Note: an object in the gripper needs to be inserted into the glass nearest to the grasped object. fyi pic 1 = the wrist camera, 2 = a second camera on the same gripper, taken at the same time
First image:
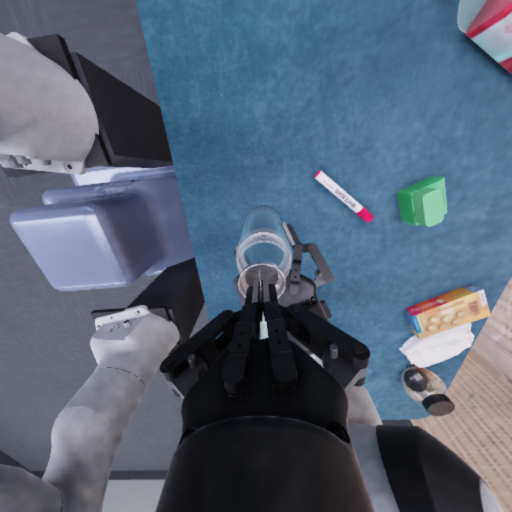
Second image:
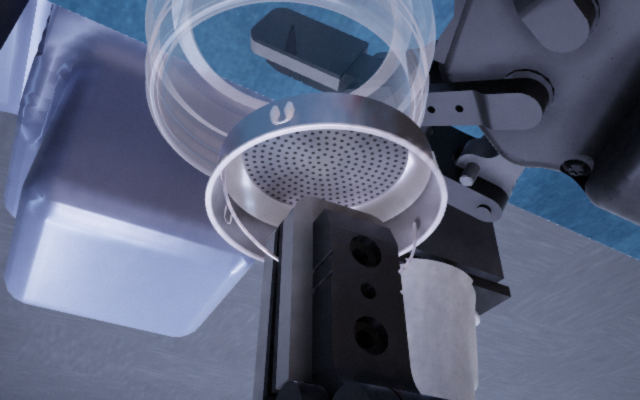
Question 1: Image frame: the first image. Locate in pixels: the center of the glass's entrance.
(263, 265)

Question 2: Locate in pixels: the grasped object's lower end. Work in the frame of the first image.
(261, 277)

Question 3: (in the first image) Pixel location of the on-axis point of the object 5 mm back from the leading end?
(261, 279)

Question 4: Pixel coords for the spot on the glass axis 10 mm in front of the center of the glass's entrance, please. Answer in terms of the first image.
(264, 269)

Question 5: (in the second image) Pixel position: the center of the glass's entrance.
(286, 113)

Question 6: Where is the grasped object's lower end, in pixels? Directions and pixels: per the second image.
(325, 159)

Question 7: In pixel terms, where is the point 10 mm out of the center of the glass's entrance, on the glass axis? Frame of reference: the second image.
(283, 146)

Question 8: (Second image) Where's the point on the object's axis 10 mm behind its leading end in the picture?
(325, 193)

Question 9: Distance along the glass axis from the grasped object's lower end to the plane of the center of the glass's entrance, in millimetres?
6 mm

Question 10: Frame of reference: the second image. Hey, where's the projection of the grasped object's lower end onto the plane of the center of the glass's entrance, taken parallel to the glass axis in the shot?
(325, 141)

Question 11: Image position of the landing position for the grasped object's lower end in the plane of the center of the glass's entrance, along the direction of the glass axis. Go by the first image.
(261, 274)

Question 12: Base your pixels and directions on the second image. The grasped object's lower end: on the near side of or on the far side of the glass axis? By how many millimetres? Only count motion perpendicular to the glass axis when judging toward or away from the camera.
Far side, 8 mm

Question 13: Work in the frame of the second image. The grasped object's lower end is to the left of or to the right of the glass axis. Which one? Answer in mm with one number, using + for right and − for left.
9

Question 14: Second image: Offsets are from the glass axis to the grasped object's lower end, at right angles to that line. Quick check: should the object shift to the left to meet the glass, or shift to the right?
It should shift to the left.

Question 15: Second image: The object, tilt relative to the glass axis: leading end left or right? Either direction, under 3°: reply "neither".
neither

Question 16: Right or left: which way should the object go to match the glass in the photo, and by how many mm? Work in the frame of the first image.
Right, 3 mm

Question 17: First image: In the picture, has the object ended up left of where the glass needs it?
Yes
